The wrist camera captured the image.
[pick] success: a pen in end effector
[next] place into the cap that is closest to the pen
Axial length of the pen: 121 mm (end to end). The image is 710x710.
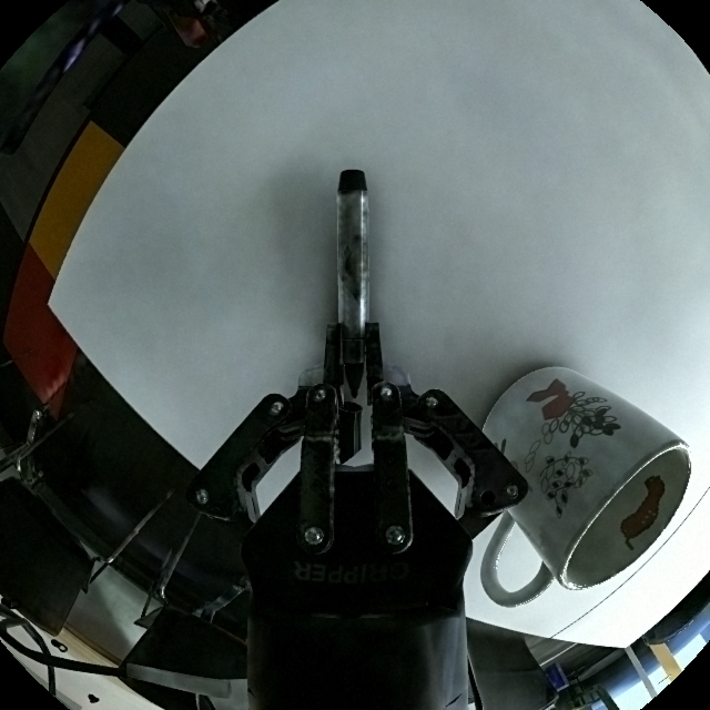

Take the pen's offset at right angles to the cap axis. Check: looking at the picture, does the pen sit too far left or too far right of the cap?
Too far right
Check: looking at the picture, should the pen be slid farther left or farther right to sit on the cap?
Farther left
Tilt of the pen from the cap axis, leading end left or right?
right
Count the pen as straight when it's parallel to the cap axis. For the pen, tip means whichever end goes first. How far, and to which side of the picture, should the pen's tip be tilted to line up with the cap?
11° to the left
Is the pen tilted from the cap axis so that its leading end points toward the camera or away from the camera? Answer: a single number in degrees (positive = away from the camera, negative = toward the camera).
7
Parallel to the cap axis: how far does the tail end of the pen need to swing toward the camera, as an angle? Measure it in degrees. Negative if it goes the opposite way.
-7
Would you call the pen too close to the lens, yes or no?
No
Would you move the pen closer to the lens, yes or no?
Yes
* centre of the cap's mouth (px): [349, 406]
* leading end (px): [354, 398]
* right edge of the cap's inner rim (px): [361, 408]
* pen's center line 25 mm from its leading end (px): [354, 356]
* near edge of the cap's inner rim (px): [348, 411]
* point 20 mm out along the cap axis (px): [355, 372]
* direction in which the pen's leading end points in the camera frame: [0.01, 0.95, 0.32]
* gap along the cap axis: 3.8 mm
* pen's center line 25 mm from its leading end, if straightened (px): [363, 355]
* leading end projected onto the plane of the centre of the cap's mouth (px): [353, 404]
